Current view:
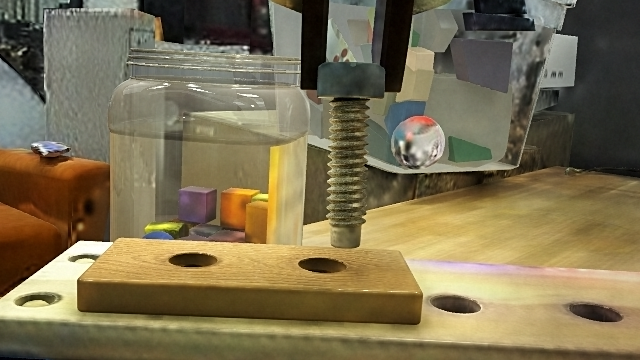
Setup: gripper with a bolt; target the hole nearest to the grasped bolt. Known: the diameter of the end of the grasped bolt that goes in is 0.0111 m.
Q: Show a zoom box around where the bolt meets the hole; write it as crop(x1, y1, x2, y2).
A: crop(220, 130, 450, 360)
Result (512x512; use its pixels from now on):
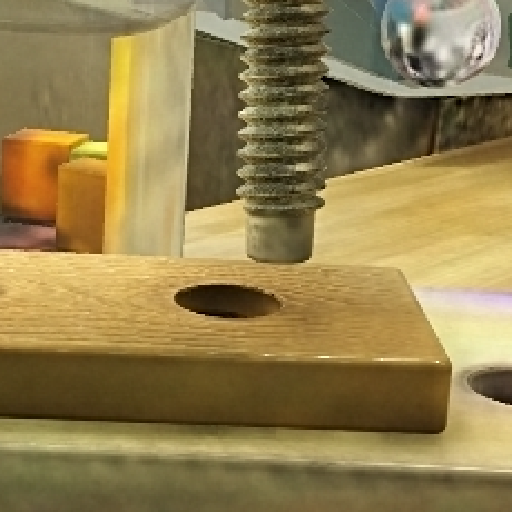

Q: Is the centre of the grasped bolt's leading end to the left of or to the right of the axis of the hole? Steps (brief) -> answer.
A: Leading end at [278, 259], hole at [228, 300]
Gap along the axis ≈ 5.6 mm
Pushed straight in, it lands at [276, 301]
Its miss has a component of 47.2 px right
Scale that way ≈ 7.85 px/mm
Offset = 47.2 / 7.85 = 6.0 mm
=> right

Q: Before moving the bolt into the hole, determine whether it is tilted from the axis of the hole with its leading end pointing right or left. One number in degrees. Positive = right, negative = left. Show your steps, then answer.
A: Leading end at [278, 259]
30 mm back along its center line: [286, 23]
If it were straight, that would be at [294, 24]
The difference has a component of 7.1 px left
At about 8.05 px/mm, that's 7.1 / 8.05 = 0.9 mm
Its top leans asin(0.9 / 30) = 2° that way, so its leading end points right
=> 2

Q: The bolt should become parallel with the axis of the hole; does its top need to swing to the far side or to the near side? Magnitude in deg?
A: near side, 5°
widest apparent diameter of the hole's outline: 106 px
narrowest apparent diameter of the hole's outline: 32 px
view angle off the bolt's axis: 79°
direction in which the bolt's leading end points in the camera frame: [-0.03, 1.00, 0.09]
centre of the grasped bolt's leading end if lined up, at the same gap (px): [231, 258]
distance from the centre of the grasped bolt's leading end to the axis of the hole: 6.1 mm
